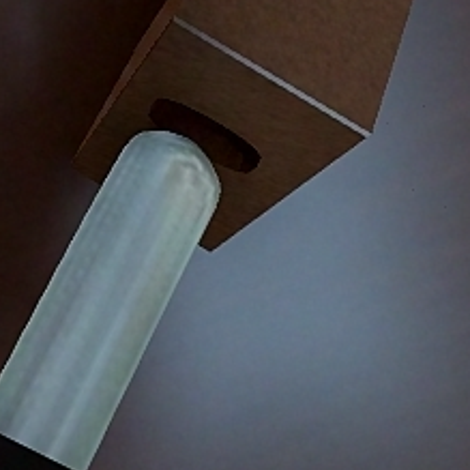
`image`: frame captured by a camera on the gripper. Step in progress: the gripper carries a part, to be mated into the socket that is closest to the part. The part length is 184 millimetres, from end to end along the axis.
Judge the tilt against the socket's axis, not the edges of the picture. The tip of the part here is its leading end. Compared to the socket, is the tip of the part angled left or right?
Right.
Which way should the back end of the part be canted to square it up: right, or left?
It should be canted right.
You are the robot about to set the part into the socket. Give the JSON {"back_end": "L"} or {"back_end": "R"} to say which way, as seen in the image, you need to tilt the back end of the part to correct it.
{"back_end": "R"}
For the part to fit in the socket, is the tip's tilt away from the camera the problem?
Yes
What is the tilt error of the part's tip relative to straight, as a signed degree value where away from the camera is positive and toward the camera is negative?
+7°
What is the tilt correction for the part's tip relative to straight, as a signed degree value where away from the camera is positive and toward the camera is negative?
-7°
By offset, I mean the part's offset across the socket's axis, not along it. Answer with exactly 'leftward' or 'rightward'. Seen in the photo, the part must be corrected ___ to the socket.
rightward
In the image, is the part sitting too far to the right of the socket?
No
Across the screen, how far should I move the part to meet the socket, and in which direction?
1.9 mm to the right
